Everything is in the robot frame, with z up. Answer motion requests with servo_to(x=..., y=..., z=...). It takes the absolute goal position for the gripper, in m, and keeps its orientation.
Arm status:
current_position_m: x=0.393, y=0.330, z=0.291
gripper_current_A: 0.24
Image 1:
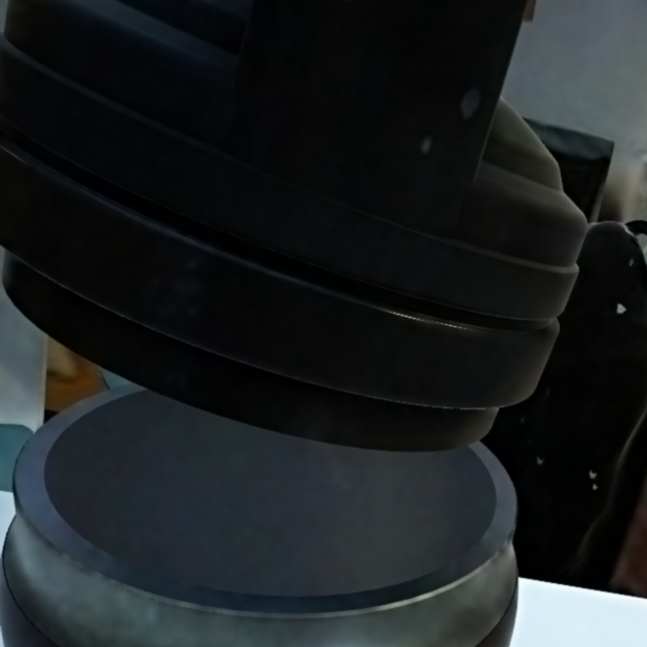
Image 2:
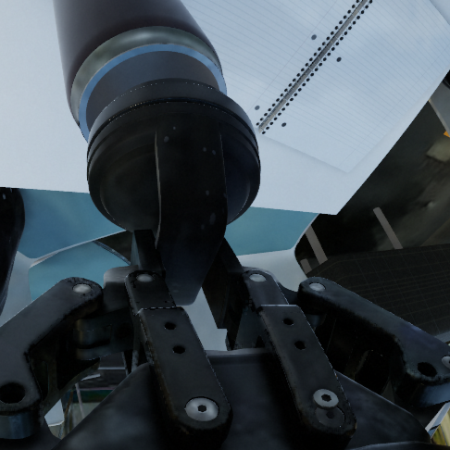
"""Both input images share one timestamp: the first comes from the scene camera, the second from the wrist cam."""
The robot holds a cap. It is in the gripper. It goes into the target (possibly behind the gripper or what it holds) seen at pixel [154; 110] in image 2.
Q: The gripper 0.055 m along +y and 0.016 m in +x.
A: servo_to(x=0.409, y=0.385, z=0.291)
